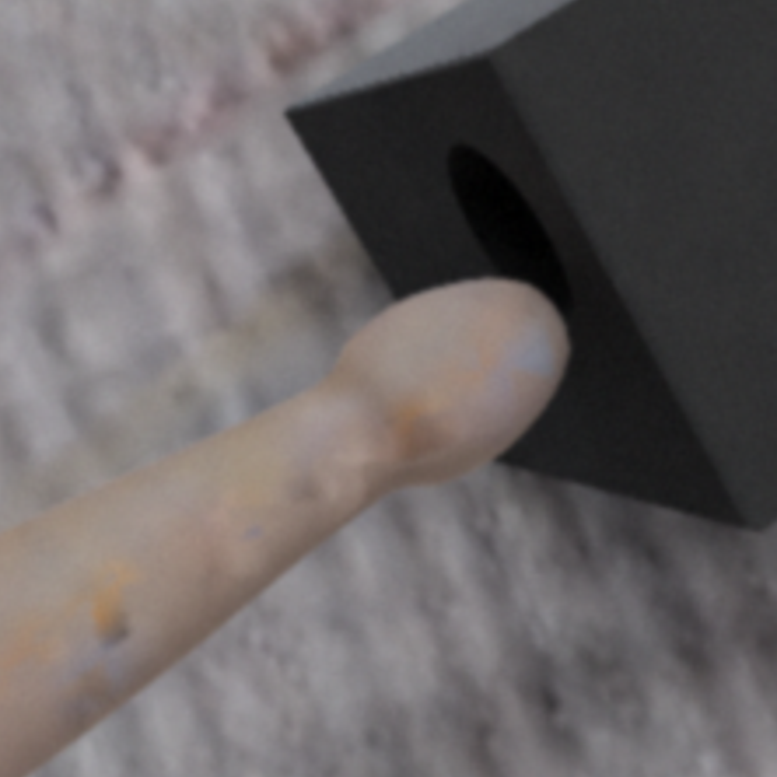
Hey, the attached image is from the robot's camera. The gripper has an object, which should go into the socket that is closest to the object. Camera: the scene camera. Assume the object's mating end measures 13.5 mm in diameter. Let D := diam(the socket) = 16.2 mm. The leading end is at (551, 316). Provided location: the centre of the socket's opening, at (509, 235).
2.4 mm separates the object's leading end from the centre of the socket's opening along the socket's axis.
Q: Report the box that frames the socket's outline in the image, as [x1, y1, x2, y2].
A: [448, 143, 572, 322]

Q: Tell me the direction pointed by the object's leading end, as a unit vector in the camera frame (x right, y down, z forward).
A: [0.76, -0.53, 0.39]

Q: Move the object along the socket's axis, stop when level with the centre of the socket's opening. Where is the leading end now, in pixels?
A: (576, 299)

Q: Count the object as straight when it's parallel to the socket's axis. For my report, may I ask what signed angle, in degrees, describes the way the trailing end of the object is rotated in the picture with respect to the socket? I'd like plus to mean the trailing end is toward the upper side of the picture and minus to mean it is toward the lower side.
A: +2°

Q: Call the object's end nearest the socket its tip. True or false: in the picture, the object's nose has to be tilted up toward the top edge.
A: True

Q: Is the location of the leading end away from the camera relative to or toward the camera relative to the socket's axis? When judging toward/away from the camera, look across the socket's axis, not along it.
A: Toward

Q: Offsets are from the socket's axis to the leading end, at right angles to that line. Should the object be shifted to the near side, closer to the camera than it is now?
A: No

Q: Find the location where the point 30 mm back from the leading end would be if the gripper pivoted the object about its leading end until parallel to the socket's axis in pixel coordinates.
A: (220, 536)

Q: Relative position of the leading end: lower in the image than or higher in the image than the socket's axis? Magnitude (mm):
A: Lower, 7 mm

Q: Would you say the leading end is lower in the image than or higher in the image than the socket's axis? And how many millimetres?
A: Lower, 7 mm

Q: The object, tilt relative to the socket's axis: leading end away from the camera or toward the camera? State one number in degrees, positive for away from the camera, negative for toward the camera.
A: 7

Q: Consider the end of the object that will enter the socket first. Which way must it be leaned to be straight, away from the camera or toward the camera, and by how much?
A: Toward the camera, 7°

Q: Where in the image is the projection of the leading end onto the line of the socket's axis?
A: (484, 251)

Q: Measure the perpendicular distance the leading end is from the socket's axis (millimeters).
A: 9 mm
